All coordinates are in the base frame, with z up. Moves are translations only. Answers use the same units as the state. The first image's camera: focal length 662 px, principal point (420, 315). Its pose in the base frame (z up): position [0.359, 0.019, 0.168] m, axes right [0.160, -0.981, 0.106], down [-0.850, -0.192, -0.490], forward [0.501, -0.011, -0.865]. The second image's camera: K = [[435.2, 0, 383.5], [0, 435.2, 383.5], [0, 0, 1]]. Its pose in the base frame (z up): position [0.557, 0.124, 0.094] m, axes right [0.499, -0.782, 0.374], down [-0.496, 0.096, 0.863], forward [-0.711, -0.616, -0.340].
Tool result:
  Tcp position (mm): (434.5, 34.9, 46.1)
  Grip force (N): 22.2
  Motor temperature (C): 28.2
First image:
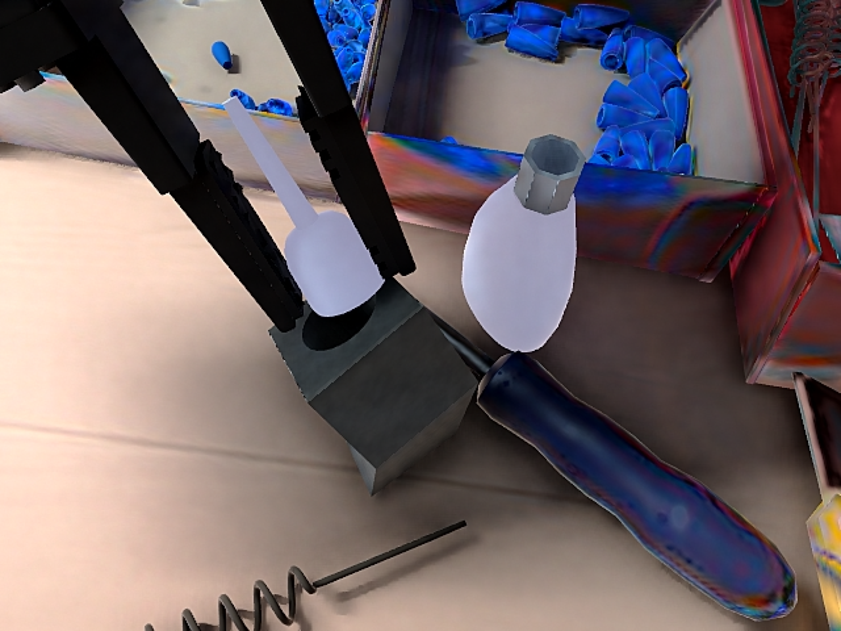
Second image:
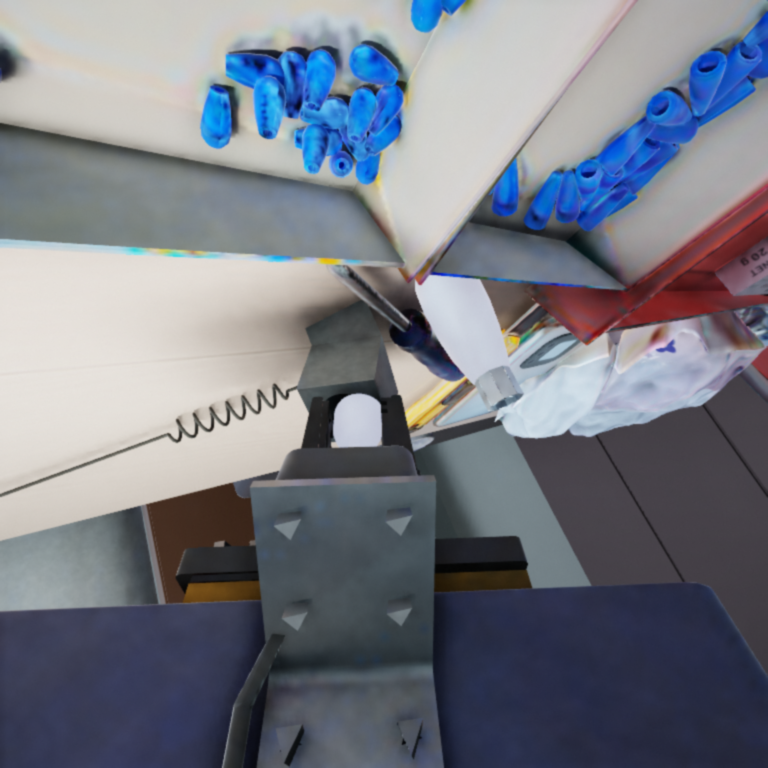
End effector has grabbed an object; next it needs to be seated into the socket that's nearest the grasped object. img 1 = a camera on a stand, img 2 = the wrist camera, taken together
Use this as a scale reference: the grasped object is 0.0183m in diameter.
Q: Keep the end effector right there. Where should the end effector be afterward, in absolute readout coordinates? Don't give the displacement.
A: (434.5, 34.9, 46.1)

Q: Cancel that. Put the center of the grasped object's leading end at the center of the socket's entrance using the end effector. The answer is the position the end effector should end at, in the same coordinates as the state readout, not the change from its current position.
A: (429.4, 36.4, 42.8)
